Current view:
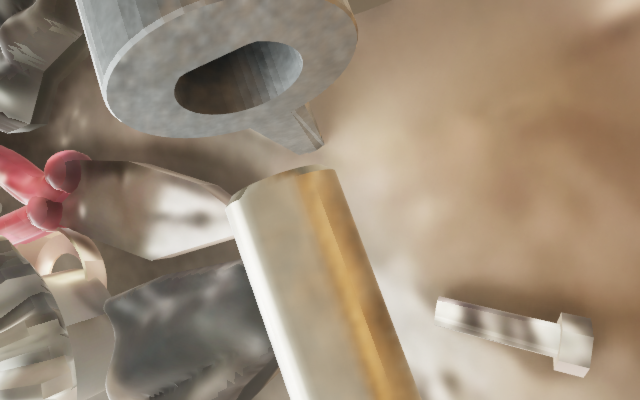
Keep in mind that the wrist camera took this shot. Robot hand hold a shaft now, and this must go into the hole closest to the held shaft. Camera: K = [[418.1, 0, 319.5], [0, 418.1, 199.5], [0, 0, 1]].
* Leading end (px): (278, 183)
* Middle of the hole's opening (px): (241, 82)
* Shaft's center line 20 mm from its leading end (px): (318, 293)
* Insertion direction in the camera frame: [-0.34, -0.93, 0.16]
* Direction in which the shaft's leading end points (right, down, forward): [-0.35, -0.93, 0.10]
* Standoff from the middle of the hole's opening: 18.7 mm
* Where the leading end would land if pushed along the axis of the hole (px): (245, 87)
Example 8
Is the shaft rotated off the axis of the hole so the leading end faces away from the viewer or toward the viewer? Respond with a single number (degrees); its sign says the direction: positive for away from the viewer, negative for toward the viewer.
-3.6
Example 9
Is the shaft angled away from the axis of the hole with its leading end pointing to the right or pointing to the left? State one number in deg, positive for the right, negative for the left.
-0.7
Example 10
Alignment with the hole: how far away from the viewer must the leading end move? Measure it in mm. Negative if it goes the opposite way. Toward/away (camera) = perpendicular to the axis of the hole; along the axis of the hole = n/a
-2.3
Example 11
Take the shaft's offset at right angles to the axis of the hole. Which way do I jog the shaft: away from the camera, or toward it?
toward
